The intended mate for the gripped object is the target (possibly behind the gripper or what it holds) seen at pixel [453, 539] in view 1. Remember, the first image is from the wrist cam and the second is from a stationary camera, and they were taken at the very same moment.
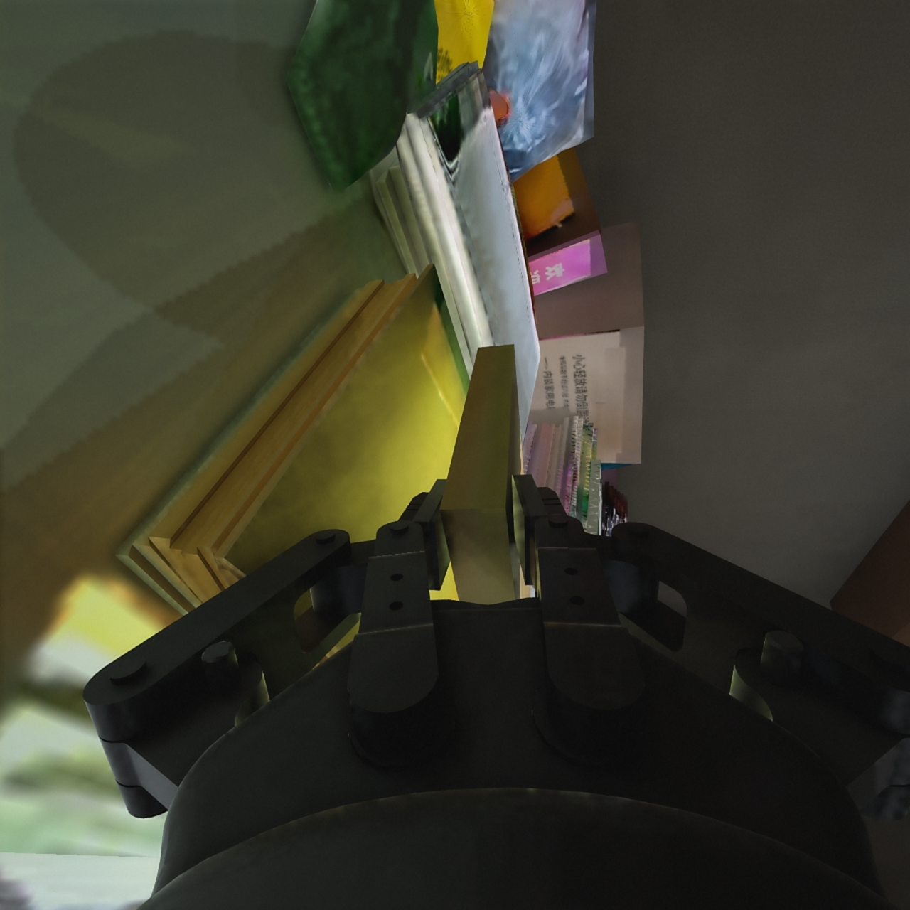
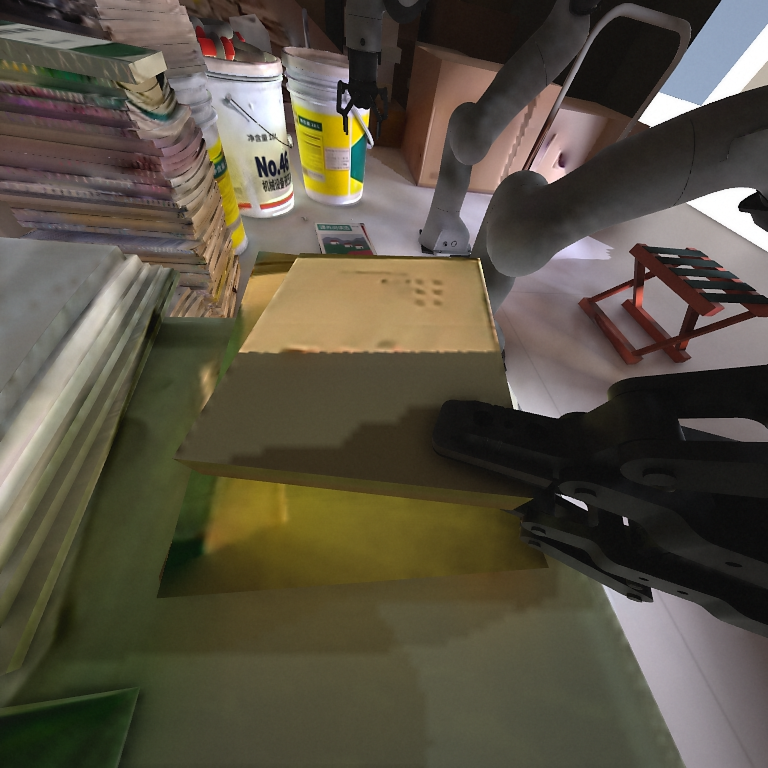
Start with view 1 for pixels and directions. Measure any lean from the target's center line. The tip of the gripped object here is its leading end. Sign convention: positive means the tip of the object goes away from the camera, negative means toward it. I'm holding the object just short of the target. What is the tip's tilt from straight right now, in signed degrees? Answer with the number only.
-9

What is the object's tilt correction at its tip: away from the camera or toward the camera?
The tip needs 9° away from the camera.

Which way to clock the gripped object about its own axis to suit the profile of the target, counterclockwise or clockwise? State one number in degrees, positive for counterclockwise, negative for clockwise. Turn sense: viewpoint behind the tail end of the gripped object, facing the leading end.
11

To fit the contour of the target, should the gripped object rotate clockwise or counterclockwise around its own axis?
counterclockwise

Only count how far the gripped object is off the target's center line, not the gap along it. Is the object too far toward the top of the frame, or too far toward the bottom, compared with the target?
Too far toward the bottom

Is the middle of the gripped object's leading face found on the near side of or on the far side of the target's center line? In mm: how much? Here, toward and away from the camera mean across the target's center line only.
11.3 mm to the near side

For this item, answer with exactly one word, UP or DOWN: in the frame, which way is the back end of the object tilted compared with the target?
UP

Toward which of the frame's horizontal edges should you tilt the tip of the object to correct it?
Toward the top edge
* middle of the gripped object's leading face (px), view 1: (485, 544)
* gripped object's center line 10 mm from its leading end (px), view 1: (505, 544)
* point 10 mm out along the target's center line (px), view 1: (470, 541)
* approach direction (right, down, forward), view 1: [-0.94, 0.00, 0.35]
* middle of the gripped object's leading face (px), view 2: (373, 351)
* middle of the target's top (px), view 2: (359, 361)
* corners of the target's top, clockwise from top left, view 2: (258, 251), (443, 266), (548, 565), (133, 617)
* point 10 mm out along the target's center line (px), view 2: (360, 352)
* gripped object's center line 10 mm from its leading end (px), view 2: (372, 339)
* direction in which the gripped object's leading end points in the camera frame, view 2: [0.03, 0.61, 0.79]
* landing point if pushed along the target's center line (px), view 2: (370, 372)
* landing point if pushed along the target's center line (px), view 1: (446, 541)
